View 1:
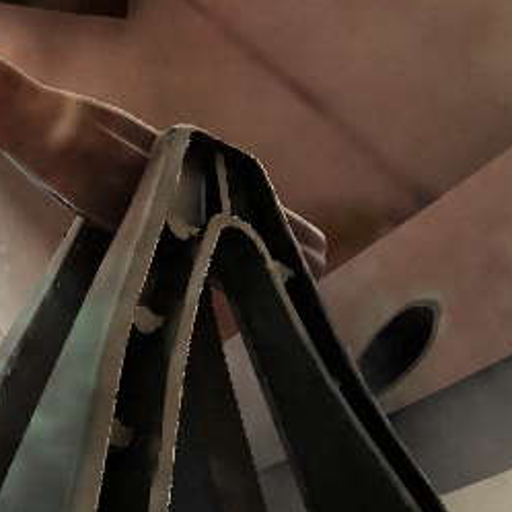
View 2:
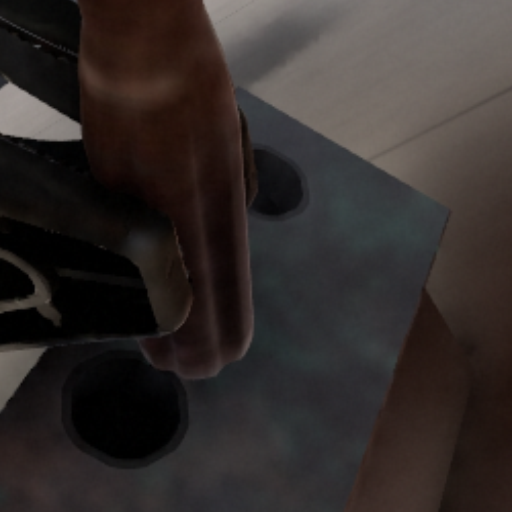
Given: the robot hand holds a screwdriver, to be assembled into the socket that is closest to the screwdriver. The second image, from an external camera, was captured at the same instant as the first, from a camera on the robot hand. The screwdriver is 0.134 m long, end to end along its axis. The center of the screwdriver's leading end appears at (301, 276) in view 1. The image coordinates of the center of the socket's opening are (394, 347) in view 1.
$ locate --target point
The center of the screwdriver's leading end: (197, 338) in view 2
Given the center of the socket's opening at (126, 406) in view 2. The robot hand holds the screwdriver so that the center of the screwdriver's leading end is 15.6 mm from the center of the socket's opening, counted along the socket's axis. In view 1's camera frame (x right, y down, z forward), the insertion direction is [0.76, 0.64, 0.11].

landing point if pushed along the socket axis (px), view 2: (167, 393)
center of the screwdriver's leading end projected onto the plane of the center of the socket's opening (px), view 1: (377, 340)
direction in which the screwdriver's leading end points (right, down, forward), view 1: [0.78, 0.46, 0.42]
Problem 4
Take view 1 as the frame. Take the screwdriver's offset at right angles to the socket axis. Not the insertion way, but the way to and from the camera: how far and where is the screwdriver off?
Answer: 6 mm too far from the camera
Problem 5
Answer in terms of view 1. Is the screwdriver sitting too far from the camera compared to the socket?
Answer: Yes
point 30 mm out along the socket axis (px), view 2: (181, 287)
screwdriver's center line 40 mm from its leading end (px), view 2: (153, 73)
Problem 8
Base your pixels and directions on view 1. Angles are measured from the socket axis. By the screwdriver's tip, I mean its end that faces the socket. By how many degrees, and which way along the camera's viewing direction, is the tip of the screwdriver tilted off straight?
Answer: 19° away from the camera
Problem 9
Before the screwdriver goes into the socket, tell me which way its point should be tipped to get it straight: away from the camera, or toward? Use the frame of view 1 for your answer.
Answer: Toward
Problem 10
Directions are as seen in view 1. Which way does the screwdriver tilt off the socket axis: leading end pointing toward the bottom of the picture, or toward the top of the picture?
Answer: up
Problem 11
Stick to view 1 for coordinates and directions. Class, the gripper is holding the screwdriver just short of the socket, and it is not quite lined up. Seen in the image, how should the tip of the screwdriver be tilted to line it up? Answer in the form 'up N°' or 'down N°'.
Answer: down 9°
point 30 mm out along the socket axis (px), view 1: (237, 213)
